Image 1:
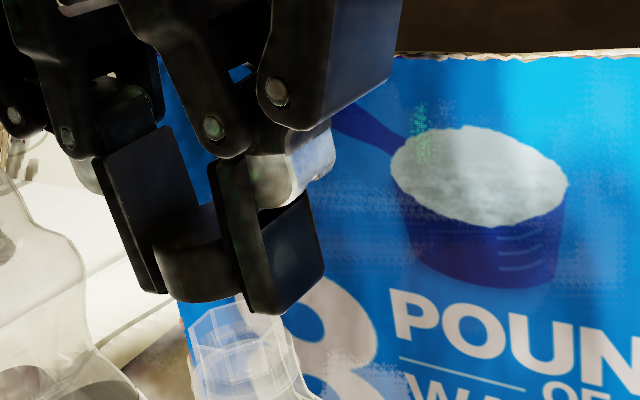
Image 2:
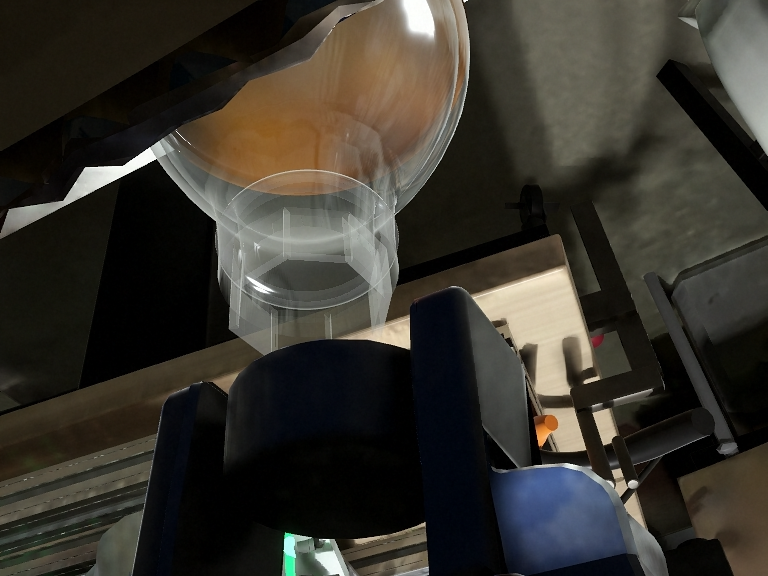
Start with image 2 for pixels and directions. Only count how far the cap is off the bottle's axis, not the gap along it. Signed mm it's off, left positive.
-3.9 mm

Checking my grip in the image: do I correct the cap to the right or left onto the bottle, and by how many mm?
Left, 3.9 mm

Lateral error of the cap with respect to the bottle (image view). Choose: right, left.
Right

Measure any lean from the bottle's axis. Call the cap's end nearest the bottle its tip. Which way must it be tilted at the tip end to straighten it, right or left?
left

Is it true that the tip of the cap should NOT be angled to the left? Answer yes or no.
no

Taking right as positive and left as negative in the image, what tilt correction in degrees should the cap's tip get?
-4°

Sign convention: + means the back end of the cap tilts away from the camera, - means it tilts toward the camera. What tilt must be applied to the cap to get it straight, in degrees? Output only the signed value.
-6
